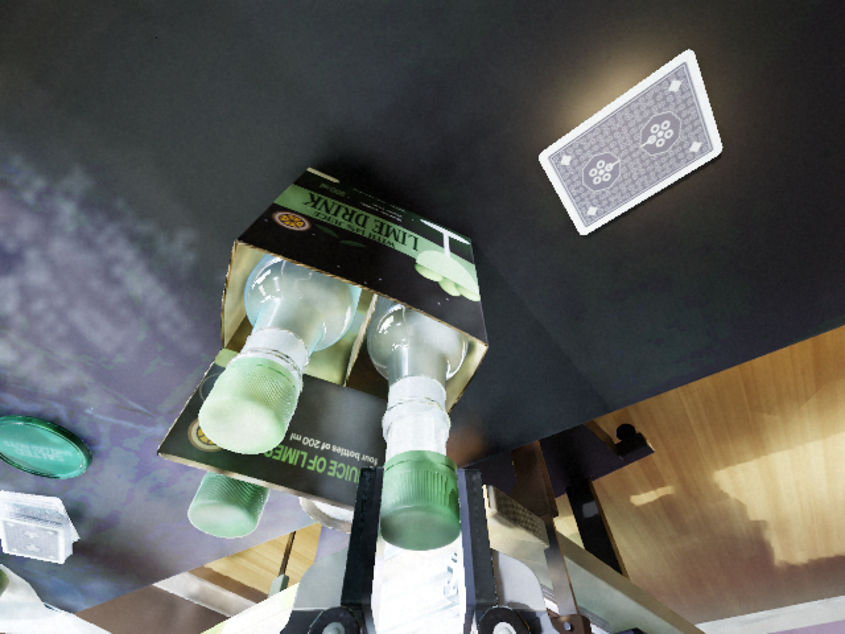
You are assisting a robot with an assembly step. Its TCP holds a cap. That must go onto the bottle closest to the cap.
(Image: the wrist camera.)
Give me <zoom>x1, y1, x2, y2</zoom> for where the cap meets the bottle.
<zoom>350, 410, 500, 560</zoom>
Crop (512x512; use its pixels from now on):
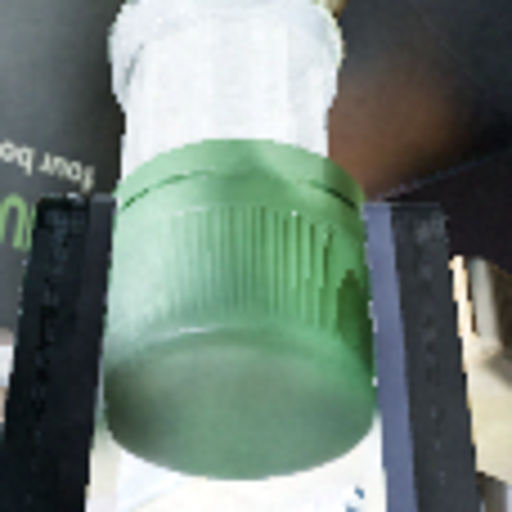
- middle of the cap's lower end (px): x=239, y=218
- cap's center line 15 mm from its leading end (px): x=238, y=372
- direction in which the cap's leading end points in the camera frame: [0.00, -0.56, 0.83]
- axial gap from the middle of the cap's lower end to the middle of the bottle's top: 3.7 mm
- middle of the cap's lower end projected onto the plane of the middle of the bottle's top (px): x=239, y=184
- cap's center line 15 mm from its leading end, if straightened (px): x=238, y=372
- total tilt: 0 degrees
